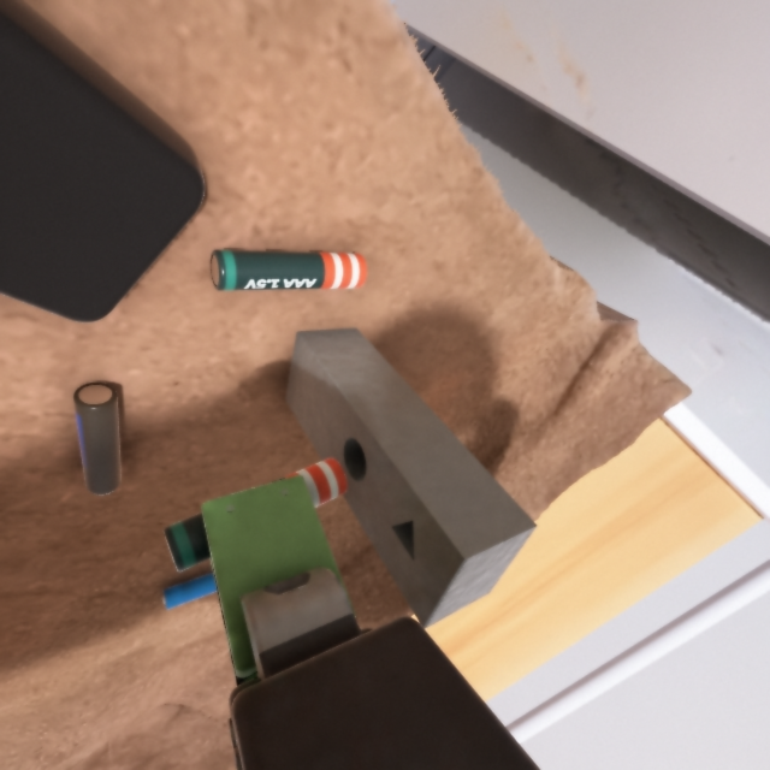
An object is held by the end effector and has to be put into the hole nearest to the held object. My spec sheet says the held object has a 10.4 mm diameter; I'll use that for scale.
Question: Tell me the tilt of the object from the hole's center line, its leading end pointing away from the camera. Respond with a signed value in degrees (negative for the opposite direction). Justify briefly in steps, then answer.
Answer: If it were straight, the object would be seen about 64° from end-on
It's seen about 68° from end-on
Its rear end leans 68 - 64 = 4° away from the camera, so its leading end points toward the camera
Answer: -4
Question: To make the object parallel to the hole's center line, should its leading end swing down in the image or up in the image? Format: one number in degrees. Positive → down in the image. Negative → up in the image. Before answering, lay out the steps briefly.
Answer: Leading end at (341, 473)
30 mm back along its center line: (233, 522)
If it were straight, that would be at (229, 503)
The difference has a component of 19.4 px down in the image
At about 4.31 px/mm, that's 19.4 / 4.31 = 4.5 mm
Its rear end leans asin(4.5 / 30) = 9° that way, so its leading end points up in the image
Answer: +9
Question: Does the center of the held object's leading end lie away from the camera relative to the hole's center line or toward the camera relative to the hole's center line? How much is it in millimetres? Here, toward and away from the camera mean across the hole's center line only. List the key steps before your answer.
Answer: Leading end at (341, 473), hole at (354, 459)
Gap along the axis ≈ 6.7 mm
Pushed straight in, it lands at (362, 467)
Its miss has a component of 5.8 px toward the camera
Scale that way ≈ 1.67 px/mm
Offset = 5.8 / 1.67 = 3.5 mm
Answer: toward, 3.5 mm
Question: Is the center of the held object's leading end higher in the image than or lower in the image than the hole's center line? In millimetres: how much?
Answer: lower, 2.8 mm
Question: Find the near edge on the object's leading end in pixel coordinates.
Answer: (348, 472)
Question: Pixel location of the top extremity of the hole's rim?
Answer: (349, 438)
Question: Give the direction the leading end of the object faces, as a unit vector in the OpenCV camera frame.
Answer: [0.81, -0.28, 0.52]
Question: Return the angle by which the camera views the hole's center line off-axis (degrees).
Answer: 62 degrees
